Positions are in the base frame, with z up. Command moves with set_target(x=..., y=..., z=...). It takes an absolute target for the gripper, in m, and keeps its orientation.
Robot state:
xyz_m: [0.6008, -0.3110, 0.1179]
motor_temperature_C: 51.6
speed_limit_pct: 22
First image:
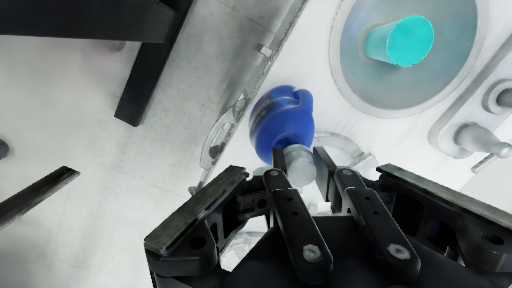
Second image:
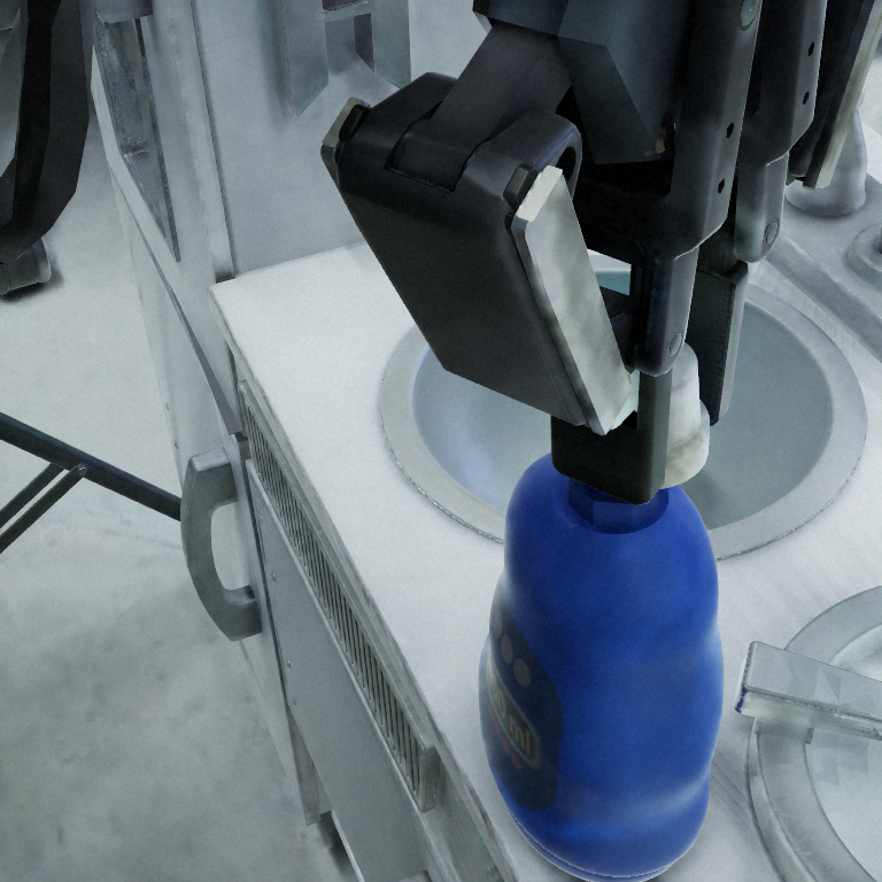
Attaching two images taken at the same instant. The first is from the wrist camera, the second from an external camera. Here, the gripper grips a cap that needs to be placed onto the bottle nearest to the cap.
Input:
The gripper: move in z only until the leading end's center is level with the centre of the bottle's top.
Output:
set_target(x=0.6008, y=-0.3110, z=0.1138)
